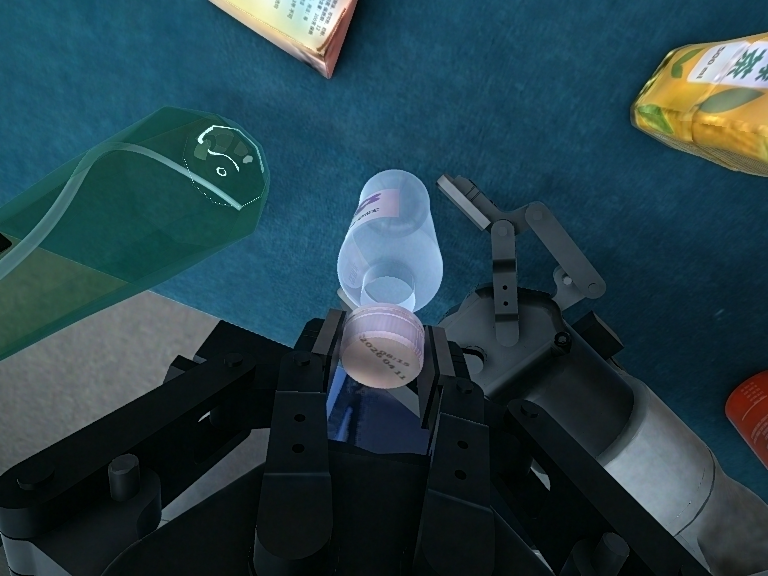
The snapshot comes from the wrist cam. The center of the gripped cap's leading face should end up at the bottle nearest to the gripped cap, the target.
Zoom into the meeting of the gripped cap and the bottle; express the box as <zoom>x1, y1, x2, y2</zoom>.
<zoom>310, 240, 440, 370</zoom>
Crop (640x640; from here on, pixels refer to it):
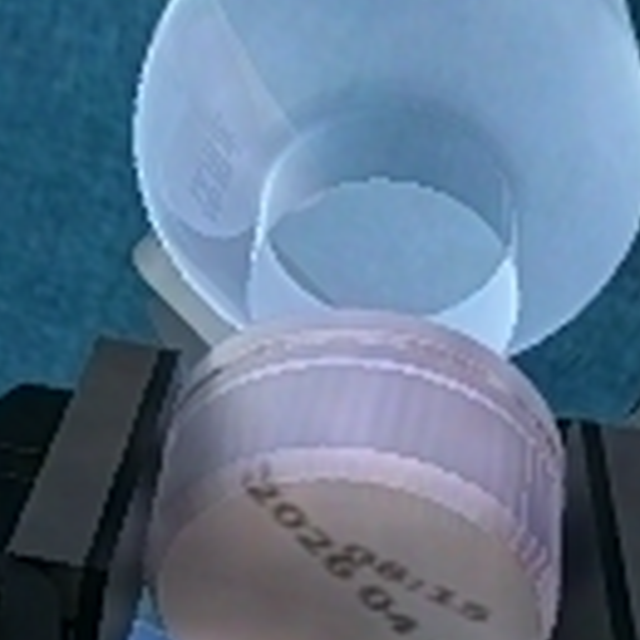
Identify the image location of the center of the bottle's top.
x=382, y=299
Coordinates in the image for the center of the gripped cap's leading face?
x=364, y=455
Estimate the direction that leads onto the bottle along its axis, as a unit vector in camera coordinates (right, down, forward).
[0.06, -0.48, 0.87]
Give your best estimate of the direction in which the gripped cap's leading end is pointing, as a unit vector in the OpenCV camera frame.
[0.10, -0.63, 0.77]
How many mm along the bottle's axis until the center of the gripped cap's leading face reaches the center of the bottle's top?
22.5 mm
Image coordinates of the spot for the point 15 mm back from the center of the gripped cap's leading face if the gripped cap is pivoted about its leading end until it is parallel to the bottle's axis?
x=353, y=568
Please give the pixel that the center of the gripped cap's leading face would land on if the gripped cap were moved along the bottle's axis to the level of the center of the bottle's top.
x=379, y=315
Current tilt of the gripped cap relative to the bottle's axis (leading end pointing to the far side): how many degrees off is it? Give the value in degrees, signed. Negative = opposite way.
-11
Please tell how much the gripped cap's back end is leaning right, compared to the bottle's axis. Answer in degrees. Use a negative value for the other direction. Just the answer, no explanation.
-1
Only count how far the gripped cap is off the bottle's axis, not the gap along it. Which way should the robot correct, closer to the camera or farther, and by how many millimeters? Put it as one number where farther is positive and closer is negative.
-1.7 mm
